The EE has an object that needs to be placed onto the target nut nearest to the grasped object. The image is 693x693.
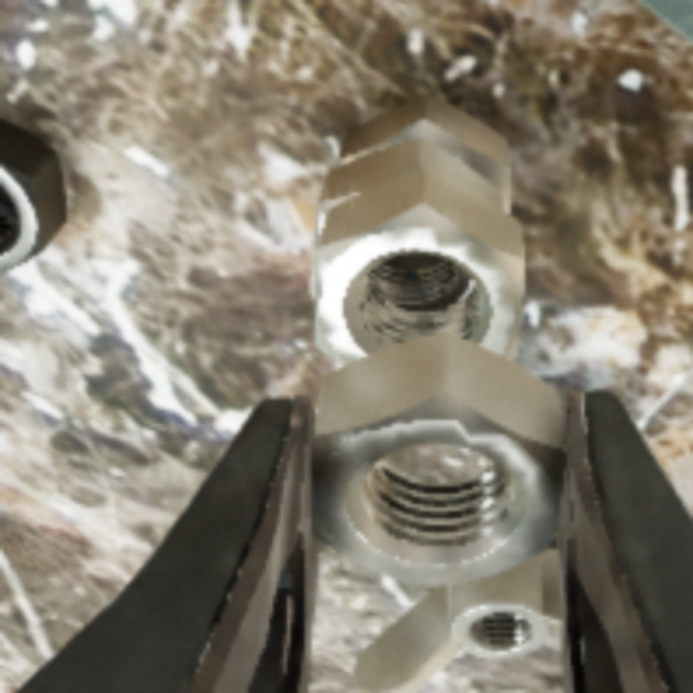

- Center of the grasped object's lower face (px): (436, 427)
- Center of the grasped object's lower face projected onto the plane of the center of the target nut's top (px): (439, 354)
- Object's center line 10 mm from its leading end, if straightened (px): (434, 489)
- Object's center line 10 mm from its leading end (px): (435, 490)
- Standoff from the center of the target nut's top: 14 mm
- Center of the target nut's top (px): (417, 312)

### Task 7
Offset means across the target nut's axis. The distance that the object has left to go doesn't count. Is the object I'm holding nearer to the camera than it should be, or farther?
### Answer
It's farther than it should be.

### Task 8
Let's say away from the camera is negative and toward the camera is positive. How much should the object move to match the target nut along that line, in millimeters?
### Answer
+6 mm
